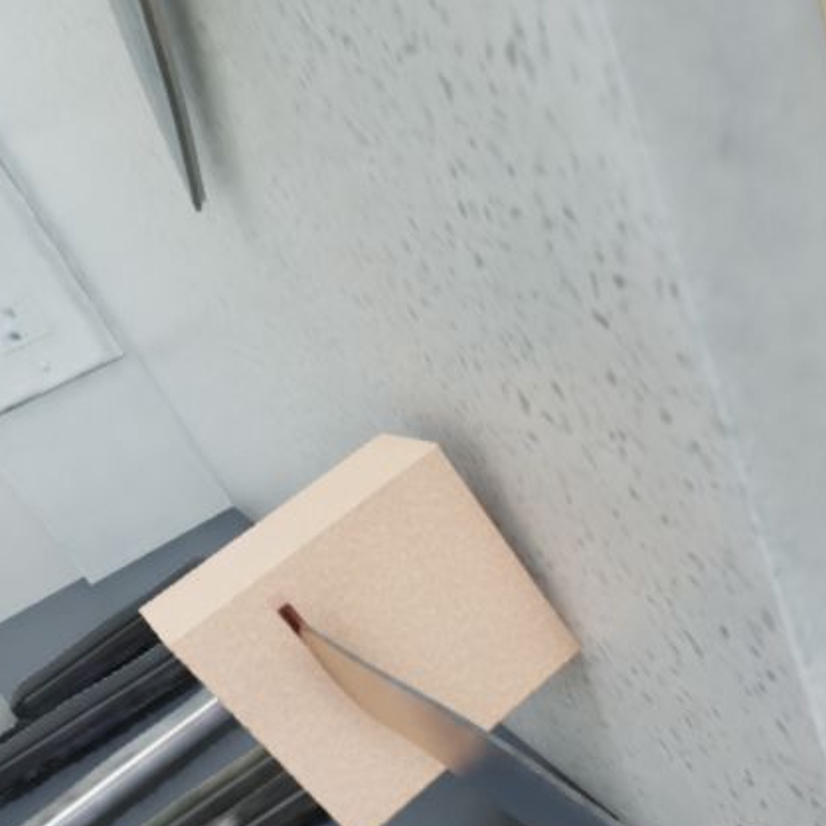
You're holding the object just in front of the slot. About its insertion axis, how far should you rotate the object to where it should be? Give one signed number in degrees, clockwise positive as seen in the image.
-3°
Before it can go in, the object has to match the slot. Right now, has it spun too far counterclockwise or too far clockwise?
clockwise
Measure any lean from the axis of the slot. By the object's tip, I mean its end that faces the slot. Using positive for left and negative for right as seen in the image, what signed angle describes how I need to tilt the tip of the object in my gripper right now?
-4°
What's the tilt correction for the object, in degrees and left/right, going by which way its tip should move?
4° right
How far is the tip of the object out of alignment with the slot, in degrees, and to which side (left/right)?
4 degrees, left
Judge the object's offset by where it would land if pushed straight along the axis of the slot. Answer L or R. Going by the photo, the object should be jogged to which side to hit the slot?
R
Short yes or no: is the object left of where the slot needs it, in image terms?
Yes
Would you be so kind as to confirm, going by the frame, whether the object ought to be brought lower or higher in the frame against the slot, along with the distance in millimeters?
Higher, 1.2 mm
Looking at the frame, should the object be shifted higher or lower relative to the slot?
Higher
